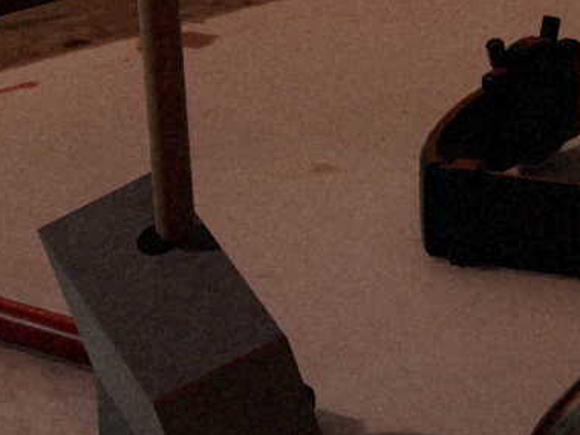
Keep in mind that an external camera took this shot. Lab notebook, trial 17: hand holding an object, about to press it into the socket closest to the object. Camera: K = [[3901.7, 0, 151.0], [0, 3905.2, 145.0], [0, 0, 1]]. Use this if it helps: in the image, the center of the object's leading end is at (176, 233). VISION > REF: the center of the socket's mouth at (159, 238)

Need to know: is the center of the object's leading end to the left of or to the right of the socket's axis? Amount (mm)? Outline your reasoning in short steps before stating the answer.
Leading end at (176, 233), socket at (159, 238)
Gap along the axis ≈ 1.2 mm
Pushed straight in, it lands at (178, 238)
Its miss has a component of 17.4 px to the right
Scale that way ≈ 5.42 px/mm
Offset = 17.4 / 5.42 = 3.2 mm
Answer: 3.2 mm right
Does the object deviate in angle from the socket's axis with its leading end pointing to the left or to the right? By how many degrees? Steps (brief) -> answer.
Leading end at (176, 233)
30 mm back along its center line: (165, 95)
If it were straight, that would be at (130, 113)
The difference has a component of 39.2 px to the right
At about 5.57 px/mm, that's 39.2 / 5.57 = 7.0 mm
Its back end leans asin(7.0 / 30) = 13° that way, so its leading end points to the left
Answer: 13° left
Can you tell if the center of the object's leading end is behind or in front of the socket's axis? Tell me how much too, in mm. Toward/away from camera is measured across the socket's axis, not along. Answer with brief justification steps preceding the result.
Leading end at (176, 233), socket at (159, 238)
Gap along the axis ≈ 1.2 mm
Pushed straight in, it lands at (178, 238)
Its miss has a component of 6.1 px toward the viewer
Scale that way ≈ 3.48 px/mm
Offset = 6.1 / 3.48 = 1.8 mm
Answer: 1.8 mm in front
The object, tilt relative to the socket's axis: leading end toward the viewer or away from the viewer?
Toward
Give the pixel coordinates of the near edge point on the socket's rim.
(165, 253)
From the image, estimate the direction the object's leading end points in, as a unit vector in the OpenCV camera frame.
[0.07, 0.84, 0.54]
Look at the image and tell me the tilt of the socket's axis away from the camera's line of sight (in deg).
50
